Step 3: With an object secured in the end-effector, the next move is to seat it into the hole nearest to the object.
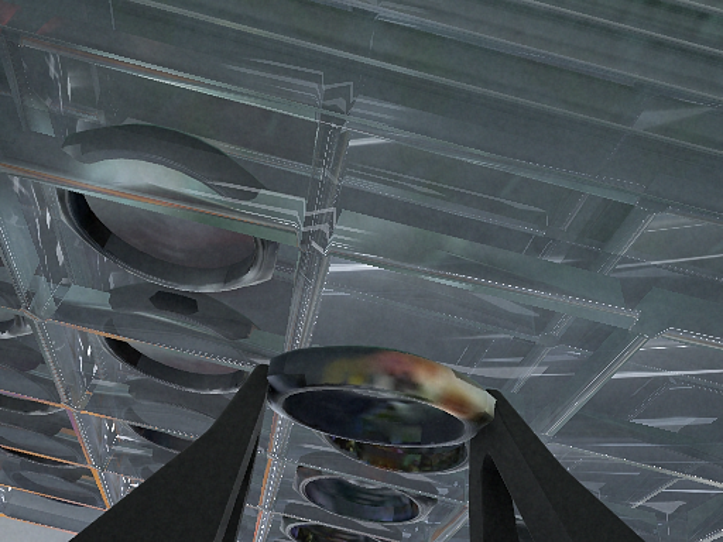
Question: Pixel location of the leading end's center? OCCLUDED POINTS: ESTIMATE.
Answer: (379, 373)

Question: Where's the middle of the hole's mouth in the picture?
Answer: (443, 354)

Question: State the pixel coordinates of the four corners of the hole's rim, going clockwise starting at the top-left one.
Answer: (321, 250), (631, 330), (535, 433), (298, 373)

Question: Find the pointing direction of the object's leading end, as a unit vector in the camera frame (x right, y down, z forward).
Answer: [0.14, -0.89, 0.44]

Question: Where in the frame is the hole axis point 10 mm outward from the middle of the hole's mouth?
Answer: (437, 391)

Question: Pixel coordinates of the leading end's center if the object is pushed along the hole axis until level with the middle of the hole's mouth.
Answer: (384, 348)

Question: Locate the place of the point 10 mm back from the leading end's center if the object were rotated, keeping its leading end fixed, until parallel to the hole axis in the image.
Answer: (371, 411)

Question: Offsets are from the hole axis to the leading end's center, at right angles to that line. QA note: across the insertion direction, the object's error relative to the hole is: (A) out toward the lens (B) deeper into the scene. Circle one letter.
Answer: B

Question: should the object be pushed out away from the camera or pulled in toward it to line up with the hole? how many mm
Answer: pulled in toward the camera, 2.1 mm

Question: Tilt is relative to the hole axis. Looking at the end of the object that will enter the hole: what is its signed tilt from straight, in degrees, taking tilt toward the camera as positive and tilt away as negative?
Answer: 10°

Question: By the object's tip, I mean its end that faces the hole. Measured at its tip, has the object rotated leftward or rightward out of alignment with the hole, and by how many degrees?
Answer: Leftward, 3°

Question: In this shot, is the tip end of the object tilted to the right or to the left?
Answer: It's tilted to the left.
